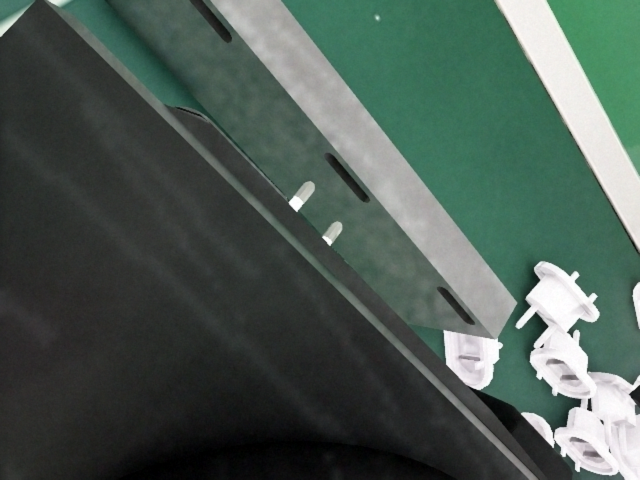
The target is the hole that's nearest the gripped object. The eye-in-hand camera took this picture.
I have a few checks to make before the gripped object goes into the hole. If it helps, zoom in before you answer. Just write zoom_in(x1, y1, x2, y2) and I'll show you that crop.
zoom_in(280, 90, 430, 240)
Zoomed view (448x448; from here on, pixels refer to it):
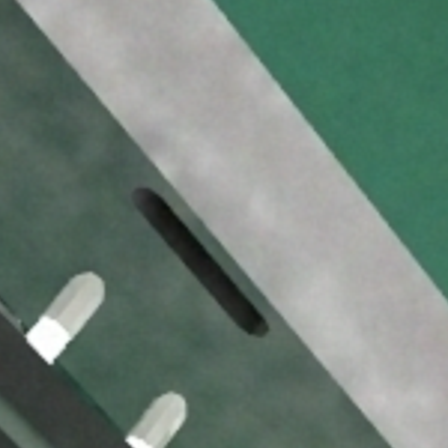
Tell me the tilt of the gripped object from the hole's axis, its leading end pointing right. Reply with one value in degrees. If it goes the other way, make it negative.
-2
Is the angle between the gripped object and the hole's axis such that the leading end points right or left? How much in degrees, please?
2 degrees left
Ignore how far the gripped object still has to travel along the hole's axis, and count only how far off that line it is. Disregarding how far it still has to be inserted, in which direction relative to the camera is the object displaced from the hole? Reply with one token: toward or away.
toward
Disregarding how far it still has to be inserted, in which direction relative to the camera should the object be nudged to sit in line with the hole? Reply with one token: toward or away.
away
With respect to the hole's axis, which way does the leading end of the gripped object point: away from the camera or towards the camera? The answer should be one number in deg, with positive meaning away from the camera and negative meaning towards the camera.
3
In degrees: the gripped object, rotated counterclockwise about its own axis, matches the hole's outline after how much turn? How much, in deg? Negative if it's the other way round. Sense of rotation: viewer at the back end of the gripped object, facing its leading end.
15
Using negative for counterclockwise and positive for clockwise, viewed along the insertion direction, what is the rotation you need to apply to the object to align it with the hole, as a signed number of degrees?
-15°
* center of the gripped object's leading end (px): [137, 341]
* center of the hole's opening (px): [200, 263]
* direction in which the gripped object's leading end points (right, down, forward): [0.55, -0.73, 0.40]
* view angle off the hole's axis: 61 degrees
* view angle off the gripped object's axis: 63 degrees
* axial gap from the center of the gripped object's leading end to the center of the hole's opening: 16 mm
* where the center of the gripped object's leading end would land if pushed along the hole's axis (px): [222, 241]
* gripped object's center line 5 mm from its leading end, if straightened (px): [109, 374]
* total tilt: 3 degrees
